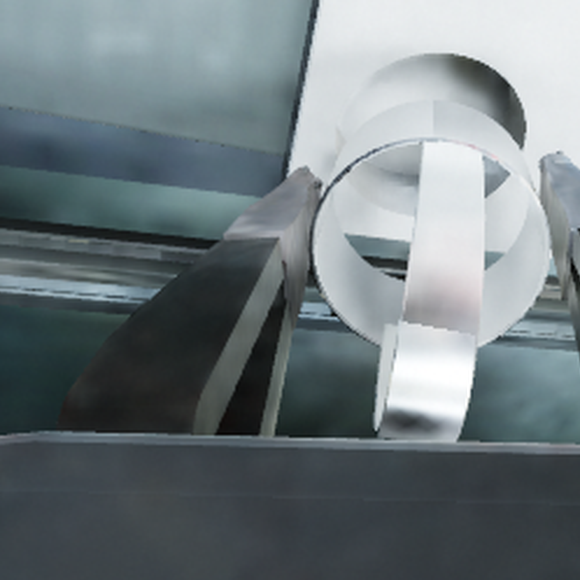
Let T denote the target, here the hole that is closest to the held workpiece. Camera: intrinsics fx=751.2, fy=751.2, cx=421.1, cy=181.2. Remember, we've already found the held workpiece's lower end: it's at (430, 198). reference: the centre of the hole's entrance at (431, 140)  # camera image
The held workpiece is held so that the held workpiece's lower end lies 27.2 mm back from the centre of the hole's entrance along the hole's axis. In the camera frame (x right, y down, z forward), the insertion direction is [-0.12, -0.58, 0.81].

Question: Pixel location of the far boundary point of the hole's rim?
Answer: (448, 214)
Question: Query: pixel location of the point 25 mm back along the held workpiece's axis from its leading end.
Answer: (429, 240)
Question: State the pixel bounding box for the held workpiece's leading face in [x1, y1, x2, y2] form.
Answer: [330, 99, 531, 287]
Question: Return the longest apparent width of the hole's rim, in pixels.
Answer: 193 px
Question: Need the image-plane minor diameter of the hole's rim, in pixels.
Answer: 161 px
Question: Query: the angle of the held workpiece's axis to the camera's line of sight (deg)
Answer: 22°
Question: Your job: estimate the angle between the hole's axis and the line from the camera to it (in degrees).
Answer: 33°
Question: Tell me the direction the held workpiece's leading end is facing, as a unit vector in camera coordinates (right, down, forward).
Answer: [0.02, -0.35, 0.94]
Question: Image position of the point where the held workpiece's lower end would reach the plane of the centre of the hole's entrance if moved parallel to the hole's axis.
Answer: (418, 139)
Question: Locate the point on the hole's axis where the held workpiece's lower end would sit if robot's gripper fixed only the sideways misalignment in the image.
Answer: (446, 199)
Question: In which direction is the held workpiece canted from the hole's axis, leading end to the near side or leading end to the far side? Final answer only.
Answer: far side
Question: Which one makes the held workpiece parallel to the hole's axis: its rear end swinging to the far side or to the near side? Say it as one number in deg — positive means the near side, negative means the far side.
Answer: -16
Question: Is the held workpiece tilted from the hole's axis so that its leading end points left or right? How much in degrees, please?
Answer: right, 5°
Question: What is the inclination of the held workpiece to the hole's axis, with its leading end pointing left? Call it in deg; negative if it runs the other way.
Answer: -5
